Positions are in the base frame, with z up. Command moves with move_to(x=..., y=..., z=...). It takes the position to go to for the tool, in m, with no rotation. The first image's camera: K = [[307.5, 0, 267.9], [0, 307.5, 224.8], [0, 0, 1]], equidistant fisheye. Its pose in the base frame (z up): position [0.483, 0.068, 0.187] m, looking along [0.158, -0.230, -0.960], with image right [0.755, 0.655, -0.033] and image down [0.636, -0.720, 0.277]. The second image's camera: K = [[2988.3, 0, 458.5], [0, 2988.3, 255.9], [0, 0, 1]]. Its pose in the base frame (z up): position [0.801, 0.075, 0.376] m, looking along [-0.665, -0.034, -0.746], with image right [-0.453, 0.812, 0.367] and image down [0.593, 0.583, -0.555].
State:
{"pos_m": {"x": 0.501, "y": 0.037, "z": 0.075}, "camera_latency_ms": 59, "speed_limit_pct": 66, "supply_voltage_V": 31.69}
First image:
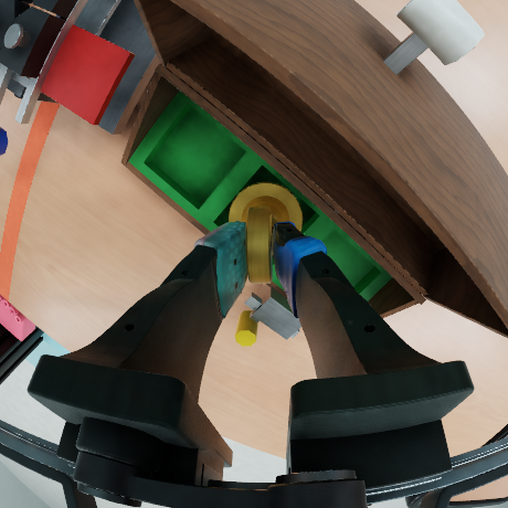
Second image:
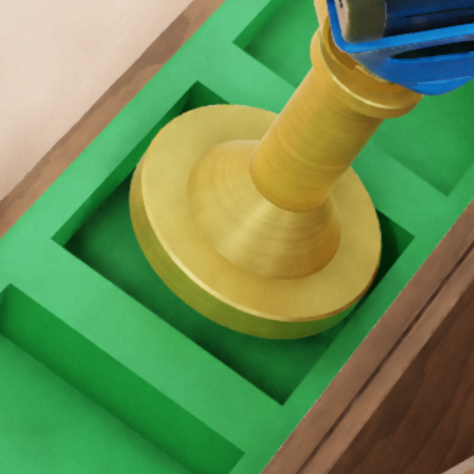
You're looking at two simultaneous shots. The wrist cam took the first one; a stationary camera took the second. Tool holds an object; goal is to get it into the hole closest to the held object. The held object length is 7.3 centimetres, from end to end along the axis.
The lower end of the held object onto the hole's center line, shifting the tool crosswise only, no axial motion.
move_to(x=0.502, y=0.036, z=0.075)
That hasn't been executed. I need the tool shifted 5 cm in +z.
move_to(x=0.501, y=0.037, z=0.125)
